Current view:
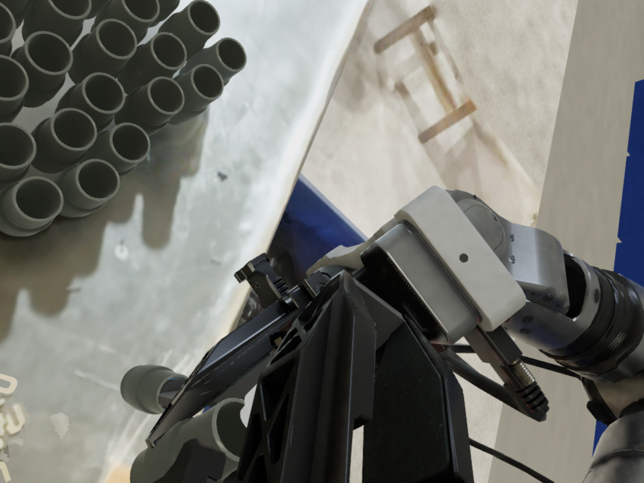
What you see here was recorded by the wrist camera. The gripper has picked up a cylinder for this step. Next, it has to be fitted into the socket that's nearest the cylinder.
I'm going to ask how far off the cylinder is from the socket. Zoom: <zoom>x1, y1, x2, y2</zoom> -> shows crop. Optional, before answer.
<zoom>180, 350, 310, 480</zoom>
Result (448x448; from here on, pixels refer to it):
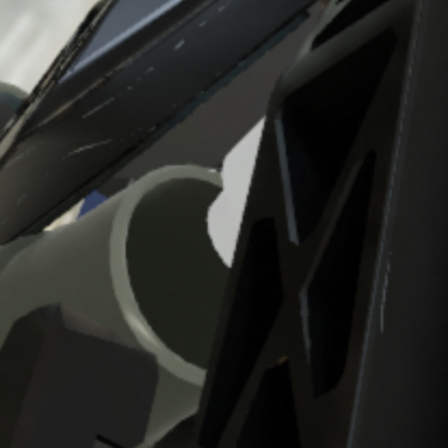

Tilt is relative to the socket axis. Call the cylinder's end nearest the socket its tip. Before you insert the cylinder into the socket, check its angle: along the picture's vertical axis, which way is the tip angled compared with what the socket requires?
Down

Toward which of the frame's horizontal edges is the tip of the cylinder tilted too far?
Toward the bottom edge

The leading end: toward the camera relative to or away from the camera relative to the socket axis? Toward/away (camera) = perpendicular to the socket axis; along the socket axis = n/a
Away

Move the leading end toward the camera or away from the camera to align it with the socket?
Toward

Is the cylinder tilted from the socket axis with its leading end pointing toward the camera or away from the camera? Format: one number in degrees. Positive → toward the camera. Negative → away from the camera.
12

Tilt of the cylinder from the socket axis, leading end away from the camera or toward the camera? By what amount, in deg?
Toward, 12°
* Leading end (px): (249, 243)
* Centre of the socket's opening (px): (209, 269)
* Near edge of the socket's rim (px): (141, 311)
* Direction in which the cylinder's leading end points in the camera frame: [-0.67, 0.70, 0.25]
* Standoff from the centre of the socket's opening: 4.4 mm
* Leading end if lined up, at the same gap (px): (237, 251)
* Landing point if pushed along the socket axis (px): (221, 261)
